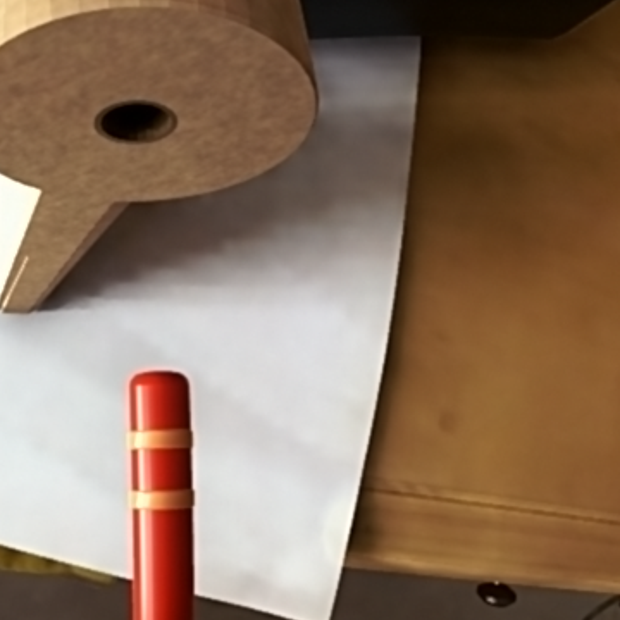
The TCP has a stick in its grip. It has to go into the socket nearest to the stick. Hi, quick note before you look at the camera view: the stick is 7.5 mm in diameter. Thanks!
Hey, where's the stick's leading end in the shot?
[158, 372]
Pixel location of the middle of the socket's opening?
[135, 123]
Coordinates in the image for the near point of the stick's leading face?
[158, 368]
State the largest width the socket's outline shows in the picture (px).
71
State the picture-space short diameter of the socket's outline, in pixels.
37
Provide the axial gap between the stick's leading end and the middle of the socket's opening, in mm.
32.7
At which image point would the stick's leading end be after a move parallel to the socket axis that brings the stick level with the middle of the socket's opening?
[146, 132]
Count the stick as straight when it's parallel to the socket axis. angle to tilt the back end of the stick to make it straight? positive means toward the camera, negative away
+5.7°
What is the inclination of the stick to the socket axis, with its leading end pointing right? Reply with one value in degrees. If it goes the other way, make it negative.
-0.1
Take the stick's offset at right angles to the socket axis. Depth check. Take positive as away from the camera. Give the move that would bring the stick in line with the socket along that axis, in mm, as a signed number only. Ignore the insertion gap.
-2.3
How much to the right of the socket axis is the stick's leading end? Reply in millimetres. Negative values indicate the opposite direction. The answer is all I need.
+1.4
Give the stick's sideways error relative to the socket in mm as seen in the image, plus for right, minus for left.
+1.4 mm
